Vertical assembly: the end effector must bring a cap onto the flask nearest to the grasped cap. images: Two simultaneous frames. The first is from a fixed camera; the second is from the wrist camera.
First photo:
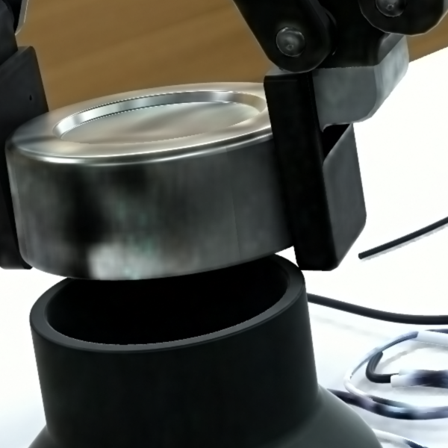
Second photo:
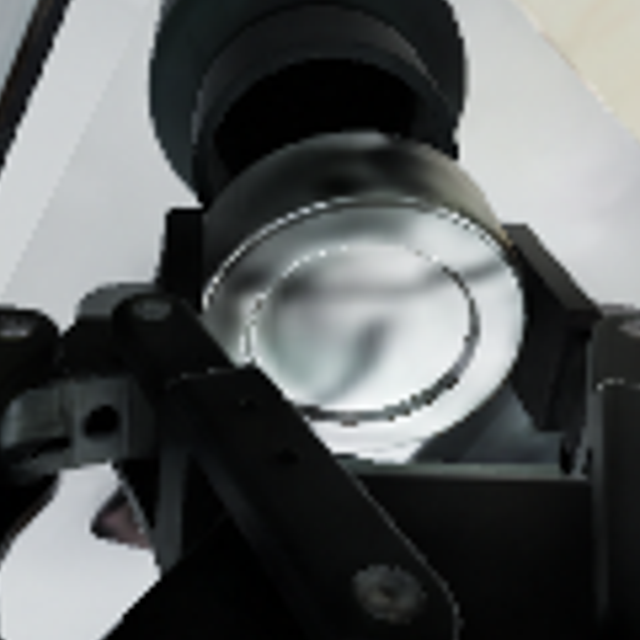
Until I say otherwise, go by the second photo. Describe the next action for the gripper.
Swing the cap's rear end 4° to the near side, pivoting on its leading end. Shift the cap 1.79 cm to the near side. Then slide it straight on.
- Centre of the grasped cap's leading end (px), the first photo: (174,232)
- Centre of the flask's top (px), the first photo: (166,294)
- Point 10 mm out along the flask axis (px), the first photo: (158,240)
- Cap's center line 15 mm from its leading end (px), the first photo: (163,153)
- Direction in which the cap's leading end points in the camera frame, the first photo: [0.12, 0.97, 0.22]
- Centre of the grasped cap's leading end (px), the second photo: (343,264)
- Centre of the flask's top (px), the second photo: (324,170)
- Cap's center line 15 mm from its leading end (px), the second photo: (355,315)
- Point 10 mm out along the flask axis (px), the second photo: (330,195)
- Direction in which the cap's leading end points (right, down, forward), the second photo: [0.01, -0.54, 0.84]
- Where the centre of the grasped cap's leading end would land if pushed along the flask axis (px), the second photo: (340,251)
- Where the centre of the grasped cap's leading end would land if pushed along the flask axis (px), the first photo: (178,257)
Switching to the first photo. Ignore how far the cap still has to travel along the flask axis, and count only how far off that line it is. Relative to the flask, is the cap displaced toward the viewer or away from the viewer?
Away from the viewer
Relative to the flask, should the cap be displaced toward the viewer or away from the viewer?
Toward the viewer
